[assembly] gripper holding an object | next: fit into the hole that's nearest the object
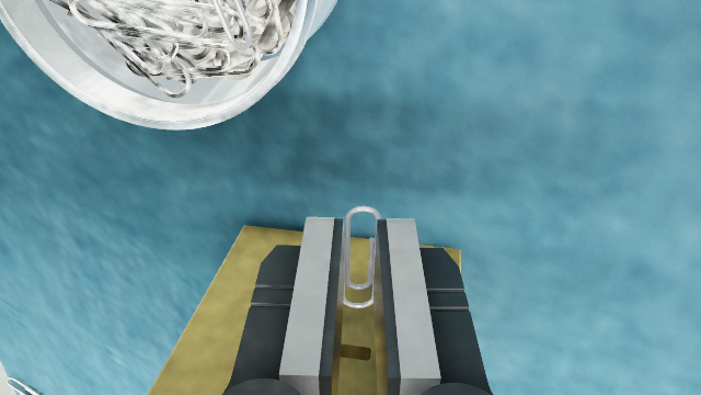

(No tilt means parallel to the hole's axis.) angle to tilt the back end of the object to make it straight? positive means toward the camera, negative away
-10°
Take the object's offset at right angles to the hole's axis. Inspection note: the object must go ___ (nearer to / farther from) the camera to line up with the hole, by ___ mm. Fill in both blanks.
Nearer to, 2 mm
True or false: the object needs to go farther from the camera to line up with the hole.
False
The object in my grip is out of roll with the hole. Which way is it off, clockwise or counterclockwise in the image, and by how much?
Counterclockwise, by 9°.
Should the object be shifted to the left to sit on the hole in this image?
Yes
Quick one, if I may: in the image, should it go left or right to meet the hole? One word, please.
left
